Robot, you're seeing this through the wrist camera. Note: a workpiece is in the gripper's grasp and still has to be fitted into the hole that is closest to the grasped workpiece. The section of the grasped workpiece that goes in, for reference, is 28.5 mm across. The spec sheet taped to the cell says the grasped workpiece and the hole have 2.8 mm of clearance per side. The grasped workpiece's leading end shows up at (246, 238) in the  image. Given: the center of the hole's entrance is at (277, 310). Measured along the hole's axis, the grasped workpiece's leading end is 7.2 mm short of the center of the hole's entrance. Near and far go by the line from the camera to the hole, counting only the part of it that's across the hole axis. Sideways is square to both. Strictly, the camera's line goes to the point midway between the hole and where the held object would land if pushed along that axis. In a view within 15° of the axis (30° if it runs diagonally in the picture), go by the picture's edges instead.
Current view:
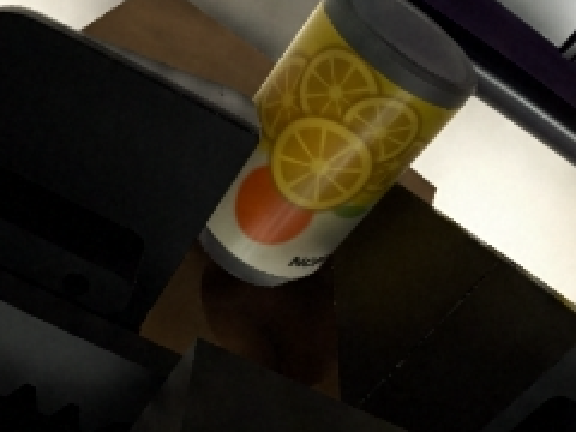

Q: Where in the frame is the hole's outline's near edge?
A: (235, 361)
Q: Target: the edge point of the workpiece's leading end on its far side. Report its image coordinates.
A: (272, 214)
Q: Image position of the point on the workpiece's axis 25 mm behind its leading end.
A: (316, 149)
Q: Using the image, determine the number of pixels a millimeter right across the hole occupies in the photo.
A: 5.0
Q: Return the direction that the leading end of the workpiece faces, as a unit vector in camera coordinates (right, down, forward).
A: [-0.50, 0.59, 0.63]
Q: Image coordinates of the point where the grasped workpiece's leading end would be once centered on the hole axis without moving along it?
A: (295, 291)
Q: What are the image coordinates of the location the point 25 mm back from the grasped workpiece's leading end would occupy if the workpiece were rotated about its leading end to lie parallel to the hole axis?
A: (314, 156)
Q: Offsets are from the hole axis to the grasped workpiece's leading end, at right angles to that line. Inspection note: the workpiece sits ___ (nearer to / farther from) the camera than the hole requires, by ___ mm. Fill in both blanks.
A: Farther from, 1.8 mm
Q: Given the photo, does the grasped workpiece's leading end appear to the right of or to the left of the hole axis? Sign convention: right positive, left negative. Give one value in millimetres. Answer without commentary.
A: -14.1
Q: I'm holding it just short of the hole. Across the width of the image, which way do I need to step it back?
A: To the right.
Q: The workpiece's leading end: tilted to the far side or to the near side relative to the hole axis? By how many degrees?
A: 4.9° to the near side
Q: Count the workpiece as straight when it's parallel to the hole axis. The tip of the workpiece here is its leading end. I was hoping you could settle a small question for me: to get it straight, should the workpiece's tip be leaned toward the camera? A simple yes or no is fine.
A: No
